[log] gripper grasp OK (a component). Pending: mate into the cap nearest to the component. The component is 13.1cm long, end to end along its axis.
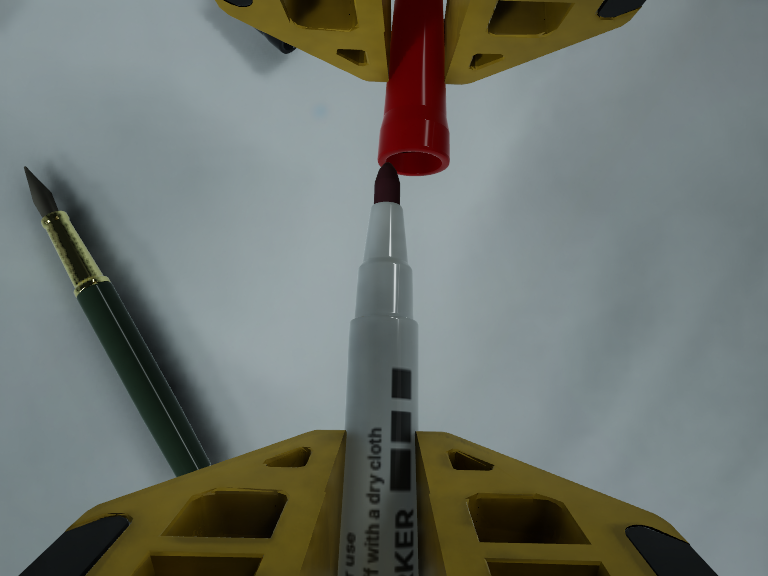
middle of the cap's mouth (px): [413, 163]
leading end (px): [387, 163]
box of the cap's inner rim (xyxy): [386, 152, 440, 173]
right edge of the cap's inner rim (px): [441, 164]
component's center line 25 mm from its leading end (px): [384, 299]
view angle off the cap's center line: 68 degrees
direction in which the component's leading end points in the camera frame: [0.02, -0.96, 0.28]
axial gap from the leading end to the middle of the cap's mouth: 0.35 cm
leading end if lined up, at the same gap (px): [412, 180]
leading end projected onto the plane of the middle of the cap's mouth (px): [388, 145]
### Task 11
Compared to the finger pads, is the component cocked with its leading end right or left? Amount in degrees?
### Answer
0 degrees
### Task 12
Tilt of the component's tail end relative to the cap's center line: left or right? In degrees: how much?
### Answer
1 degree right
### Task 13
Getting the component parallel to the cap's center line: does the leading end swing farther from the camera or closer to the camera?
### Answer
closer
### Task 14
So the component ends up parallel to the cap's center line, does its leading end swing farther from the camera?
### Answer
no
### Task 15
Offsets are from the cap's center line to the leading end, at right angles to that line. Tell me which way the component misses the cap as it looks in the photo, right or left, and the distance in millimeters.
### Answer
Left, 4.7 millimeters
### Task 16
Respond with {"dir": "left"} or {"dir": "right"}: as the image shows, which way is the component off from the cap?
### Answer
{"dir": "left"}
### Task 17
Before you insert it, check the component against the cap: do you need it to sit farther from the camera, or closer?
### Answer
Farther
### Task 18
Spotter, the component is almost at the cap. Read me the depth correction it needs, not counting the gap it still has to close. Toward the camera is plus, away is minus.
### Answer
-8.1 mm
